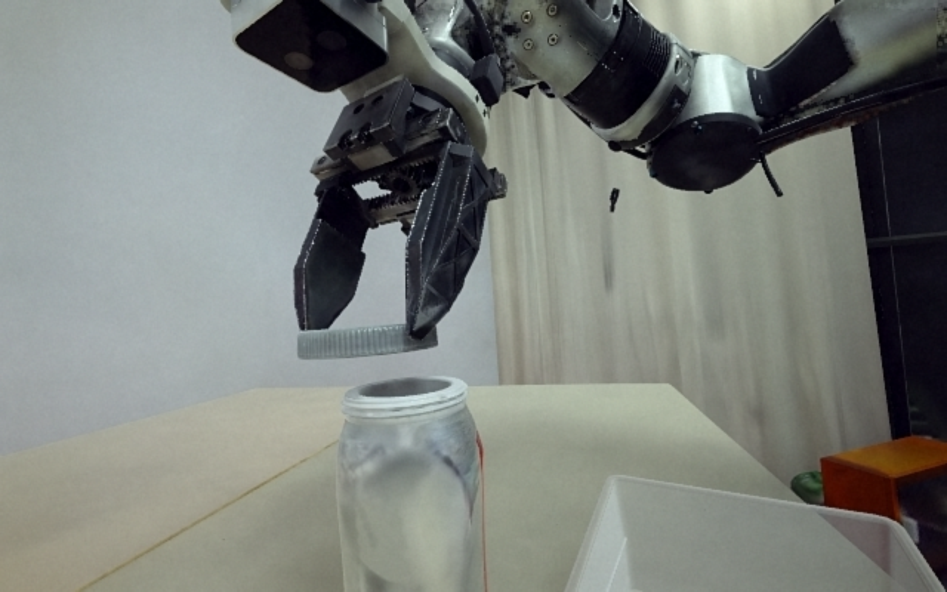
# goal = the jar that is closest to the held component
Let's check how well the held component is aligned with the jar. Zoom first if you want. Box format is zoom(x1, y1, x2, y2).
zoom(160, 170, 520, 530)
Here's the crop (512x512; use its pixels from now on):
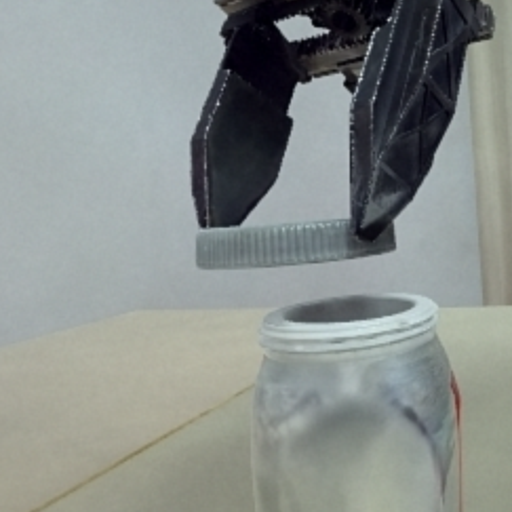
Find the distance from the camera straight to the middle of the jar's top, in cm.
14.9 cm
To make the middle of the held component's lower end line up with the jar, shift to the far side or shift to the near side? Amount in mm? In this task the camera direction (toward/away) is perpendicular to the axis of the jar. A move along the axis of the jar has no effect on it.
Hard to tell from this view: somewhere between 15.0 mm to the near side and 2.0 mm to the near side. A closer look or another angle would help.
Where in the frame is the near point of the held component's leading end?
(296, 265)
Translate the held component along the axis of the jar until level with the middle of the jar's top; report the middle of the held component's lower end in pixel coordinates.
(303, 308)
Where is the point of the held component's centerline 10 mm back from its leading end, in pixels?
(298, 220)
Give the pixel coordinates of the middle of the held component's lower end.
(300, 258)
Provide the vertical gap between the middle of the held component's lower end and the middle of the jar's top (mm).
13.3 mm
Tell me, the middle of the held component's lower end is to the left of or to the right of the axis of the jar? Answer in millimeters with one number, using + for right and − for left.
-12.1
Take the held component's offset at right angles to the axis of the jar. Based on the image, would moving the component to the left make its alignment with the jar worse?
Yes
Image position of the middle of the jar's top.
(350, 307)
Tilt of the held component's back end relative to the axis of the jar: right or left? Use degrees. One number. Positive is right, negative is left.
0
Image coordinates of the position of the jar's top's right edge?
(434, 298)
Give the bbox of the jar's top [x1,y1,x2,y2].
[261, 292, 435, 327]
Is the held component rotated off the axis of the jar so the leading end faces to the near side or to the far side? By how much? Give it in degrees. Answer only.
Near side, 1 degree
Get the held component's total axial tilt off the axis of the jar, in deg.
1 degree
